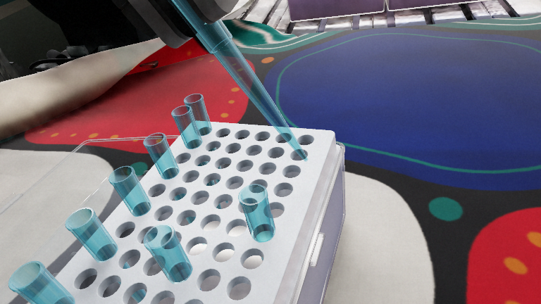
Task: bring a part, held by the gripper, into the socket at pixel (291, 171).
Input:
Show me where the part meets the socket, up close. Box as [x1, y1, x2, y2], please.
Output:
[250, 100, 370, 220]
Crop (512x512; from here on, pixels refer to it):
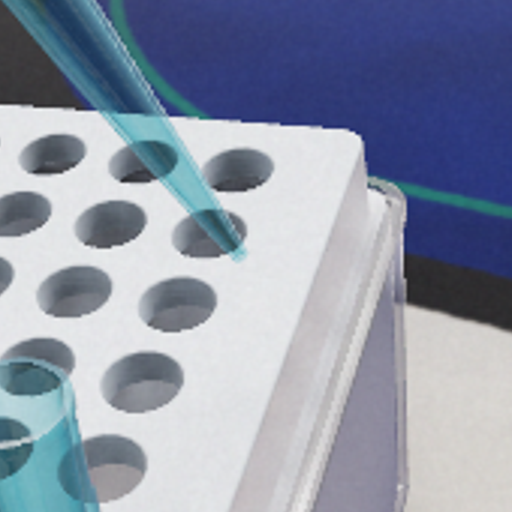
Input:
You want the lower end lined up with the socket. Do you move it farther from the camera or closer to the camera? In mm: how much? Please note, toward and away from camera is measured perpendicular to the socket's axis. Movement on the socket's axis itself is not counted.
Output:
Farther, 5.6 mm
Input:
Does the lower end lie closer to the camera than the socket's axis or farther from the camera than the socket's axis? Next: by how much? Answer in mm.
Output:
Closer, 5.6 mm
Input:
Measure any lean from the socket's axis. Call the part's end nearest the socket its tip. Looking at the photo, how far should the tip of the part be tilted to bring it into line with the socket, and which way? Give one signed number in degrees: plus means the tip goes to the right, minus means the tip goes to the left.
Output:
-24°
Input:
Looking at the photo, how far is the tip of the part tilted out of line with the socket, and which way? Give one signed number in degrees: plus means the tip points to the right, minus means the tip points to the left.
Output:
24°
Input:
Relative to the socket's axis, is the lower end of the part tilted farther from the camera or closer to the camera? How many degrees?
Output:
Closer, 4 degrees
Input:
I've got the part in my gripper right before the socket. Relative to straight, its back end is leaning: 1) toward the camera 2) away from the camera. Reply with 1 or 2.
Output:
2
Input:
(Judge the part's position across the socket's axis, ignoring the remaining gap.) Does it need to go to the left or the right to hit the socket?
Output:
left
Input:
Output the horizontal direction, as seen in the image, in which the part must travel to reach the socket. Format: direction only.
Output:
left
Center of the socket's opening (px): (176, 303)
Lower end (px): (241, 256)
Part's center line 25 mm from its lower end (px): (85, 46)
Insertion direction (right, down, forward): [0.17, 0.77, 0.61]
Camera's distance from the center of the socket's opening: 14.3 cm
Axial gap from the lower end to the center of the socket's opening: 9.2 mm
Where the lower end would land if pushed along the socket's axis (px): (251, 332)
